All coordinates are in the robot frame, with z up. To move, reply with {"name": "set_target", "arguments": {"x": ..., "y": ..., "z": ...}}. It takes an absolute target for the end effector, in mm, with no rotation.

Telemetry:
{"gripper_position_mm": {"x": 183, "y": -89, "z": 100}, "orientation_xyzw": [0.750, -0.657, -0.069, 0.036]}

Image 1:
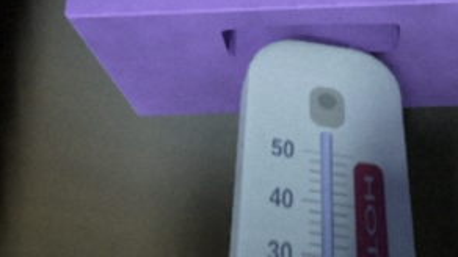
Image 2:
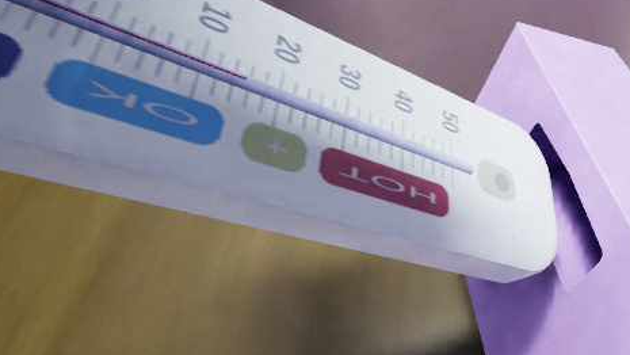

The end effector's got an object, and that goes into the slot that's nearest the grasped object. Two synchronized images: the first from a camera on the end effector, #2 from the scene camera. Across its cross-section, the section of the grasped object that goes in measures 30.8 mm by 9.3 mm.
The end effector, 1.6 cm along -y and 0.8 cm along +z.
{"name": "set_target", "arguments": {"x": 183, "y": -105, "z": 108}}
